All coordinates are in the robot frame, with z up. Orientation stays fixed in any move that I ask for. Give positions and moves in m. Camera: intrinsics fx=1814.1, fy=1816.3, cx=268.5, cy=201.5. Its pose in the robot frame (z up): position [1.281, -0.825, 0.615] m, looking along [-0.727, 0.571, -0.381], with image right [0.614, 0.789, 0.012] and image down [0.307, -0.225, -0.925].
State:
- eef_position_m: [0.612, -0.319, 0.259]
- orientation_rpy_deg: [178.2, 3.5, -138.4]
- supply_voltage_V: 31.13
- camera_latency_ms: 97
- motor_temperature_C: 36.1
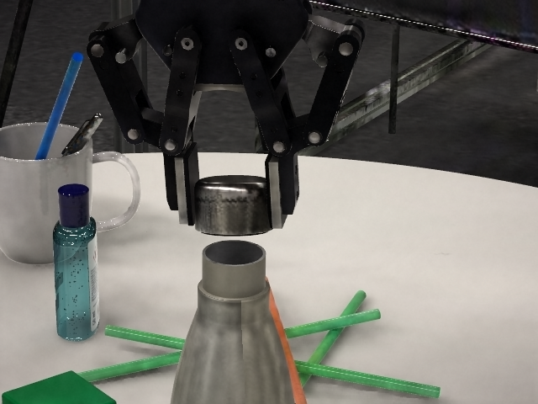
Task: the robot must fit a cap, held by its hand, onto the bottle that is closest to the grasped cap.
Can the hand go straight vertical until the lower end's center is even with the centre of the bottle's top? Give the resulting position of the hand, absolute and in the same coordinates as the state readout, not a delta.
[0.612, -0.319, 0.247]
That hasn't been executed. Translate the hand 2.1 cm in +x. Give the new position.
[0.633, -0.319, 0.259]
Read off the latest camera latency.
97 ms
